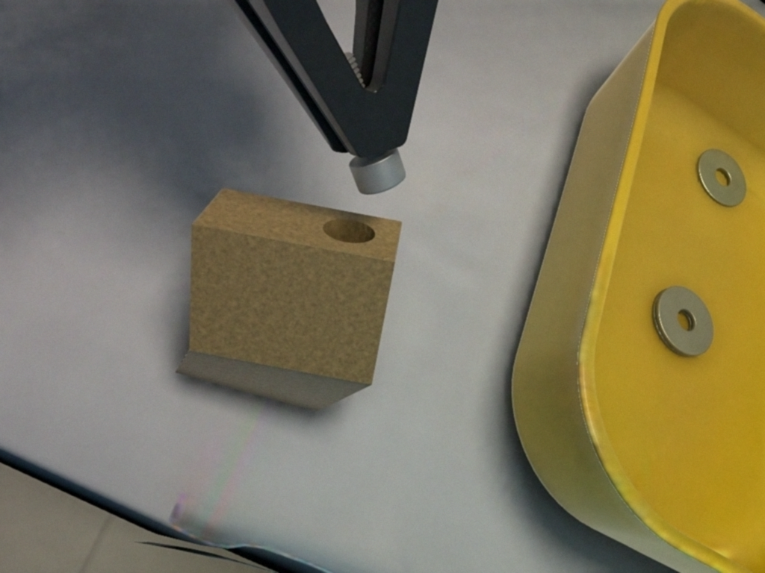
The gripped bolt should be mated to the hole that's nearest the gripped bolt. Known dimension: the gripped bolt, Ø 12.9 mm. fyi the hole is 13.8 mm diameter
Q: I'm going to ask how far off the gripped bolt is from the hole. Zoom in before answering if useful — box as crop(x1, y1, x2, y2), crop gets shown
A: crop(300, 140, 460, 300)
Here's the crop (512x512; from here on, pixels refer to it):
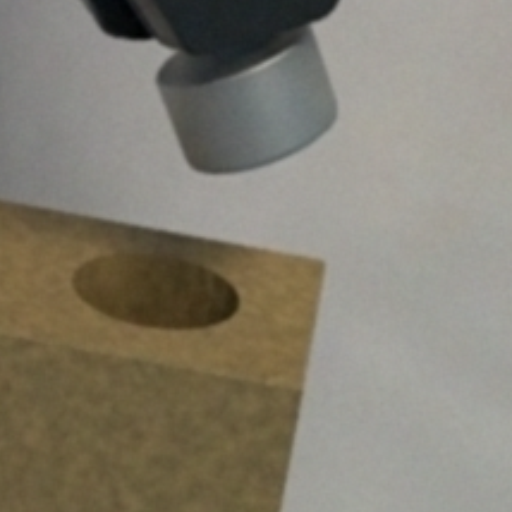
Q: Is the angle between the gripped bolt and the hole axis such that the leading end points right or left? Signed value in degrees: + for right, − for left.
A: 28
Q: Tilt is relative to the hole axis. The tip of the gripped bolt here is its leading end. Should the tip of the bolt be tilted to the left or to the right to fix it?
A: The tip should be tilted to the left.
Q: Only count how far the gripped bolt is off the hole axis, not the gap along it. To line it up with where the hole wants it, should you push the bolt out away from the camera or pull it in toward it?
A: Pull in
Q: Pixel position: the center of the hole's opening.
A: (156, 290)
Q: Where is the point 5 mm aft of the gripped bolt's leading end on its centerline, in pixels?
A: (243, 83)
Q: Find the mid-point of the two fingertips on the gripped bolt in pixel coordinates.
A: (215, 26)
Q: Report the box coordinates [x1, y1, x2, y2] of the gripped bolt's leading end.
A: [188, 102, 341, 179]
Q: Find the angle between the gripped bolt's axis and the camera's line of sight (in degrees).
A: 71
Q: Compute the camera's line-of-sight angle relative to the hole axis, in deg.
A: 65
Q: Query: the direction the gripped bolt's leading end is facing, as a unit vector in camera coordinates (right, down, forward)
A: [0.33, 0.82, 0.46]
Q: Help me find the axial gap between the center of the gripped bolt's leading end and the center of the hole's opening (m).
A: 0.013
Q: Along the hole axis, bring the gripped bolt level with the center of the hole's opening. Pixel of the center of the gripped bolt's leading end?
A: (239, 289)
